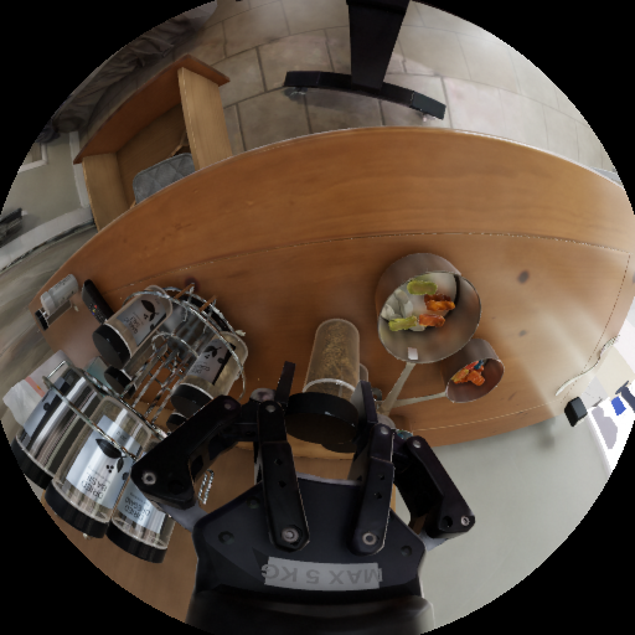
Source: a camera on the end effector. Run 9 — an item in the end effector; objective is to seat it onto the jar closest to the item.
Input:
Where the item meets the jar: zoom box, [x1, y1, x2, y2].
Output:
[200, 280, 410, 490]
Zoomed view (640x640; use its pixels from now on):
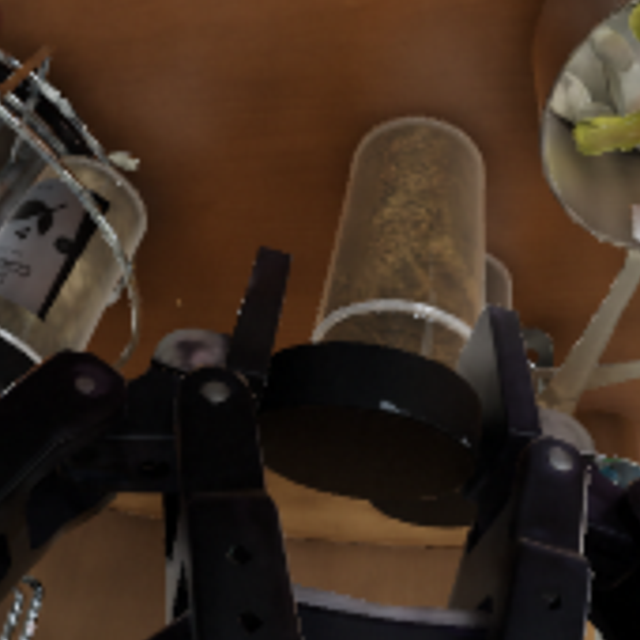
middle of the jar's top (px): (396, 363)
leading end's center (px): (366, 403)
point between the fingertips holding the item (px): (379, 309)
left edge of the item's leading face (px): (254, 384)
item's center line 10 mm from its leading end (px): (358, 448)
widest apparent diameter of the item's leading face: 230 px
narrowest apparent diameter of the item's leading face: 106 px
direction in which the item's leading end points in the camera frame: [0.15, -0.61, 0.77]
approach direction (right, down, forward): [0.13, -0.56, 0.82]
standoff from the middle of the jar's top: 28.1 mm
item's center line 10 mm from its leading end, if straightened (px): (359, 447)
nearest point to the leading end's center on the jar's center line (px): (383, 463)
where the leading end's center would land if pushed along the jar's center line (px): (382, 295)
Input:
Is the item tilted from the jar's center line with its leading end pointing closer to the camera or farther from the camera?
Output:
closer
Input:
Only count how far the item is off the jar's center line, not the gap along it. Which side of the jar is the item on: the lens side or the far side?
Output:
the lens side
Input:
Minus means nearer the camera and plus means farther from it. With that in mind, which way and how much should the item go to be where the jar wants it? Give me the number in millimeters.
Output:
+25.1 mm
